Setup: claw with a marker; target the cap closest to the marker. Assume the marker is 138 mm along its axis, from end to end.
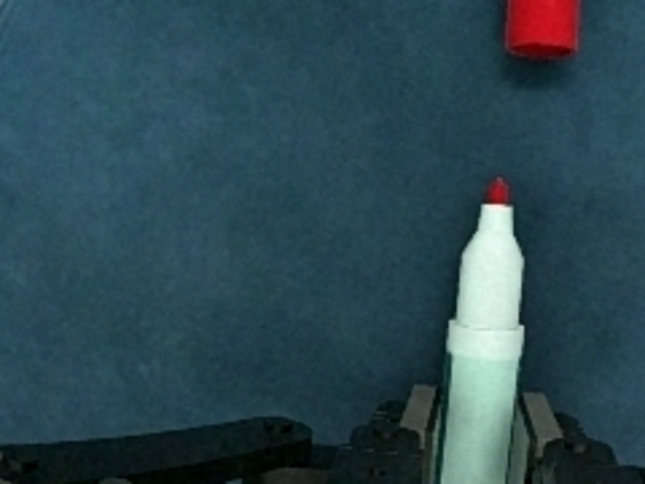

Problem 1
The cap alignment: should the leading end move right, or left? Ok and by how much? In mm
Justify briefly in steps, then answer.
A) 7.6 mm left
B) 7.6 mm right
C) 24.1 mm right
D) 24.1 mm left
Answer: Leading end at (499, 177), cap at (540, 50)
Gap along the axis ≈ 30.2 mm
Pushed straight in, it lands at (508, 50)
Its miss has a component of 32.2 px left
Scale that way ≈ 4.23 px/mm
Offset = 32.2 / 4.23 = 7.6 mm
Answer: B
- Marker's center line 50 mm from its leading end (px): (480, 387)
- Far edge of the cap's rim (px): (539, 56)
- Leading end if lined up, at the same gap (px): (532, 179)
